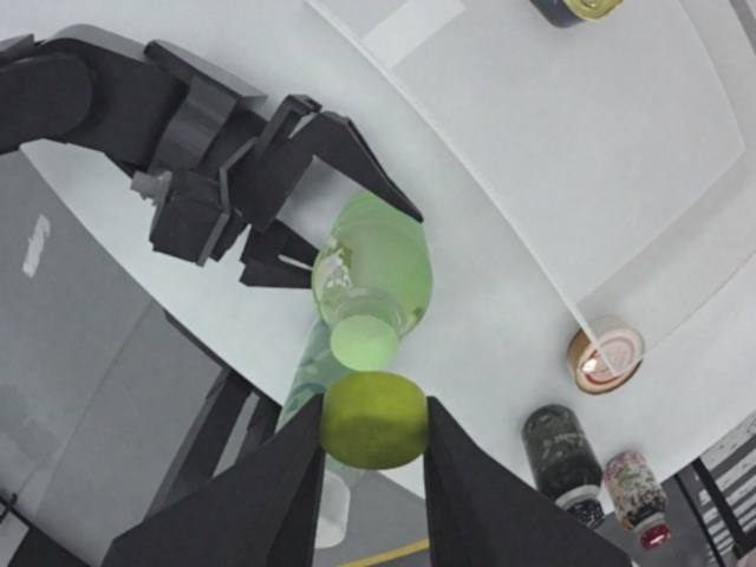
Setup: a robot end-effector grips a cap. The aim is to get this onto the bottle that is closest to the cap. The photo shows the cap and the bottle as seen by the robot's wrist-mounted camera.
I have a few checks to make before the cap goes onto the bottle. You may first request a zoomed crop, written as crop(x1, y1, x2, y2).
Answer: crop(260, 260, 490, 490)
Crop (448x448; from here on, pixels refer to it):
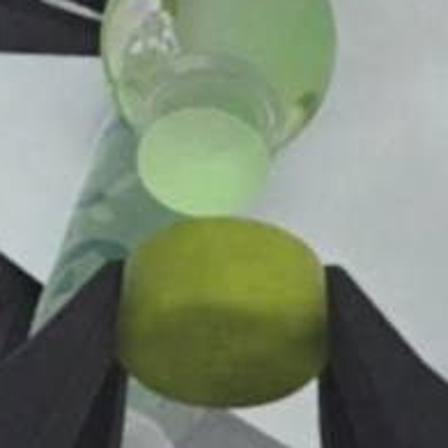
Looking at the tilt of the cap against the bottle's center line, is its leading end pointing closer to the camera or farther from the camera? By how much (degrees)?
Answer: closer, 7°
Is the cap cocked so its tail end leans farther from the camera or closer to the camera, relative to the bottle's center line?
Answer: farther
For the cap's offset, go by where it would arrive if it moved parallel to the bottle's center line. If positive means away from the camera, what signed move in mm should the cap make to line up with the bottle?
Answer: +3.4 mm
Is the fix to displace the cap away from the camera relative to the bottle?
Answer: Yes
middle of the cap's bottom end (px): [224, 286]
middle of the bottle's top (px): [203, 165]
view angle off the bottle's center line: 35°
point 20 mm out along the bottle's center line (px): [195, 231]
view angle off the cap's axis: 51°
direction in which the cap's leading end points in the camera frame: [0.03, -0.53, 0.85]
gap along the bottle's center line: 36.3 mm
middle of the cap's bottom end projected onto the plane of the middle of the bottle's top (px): [233, 153]
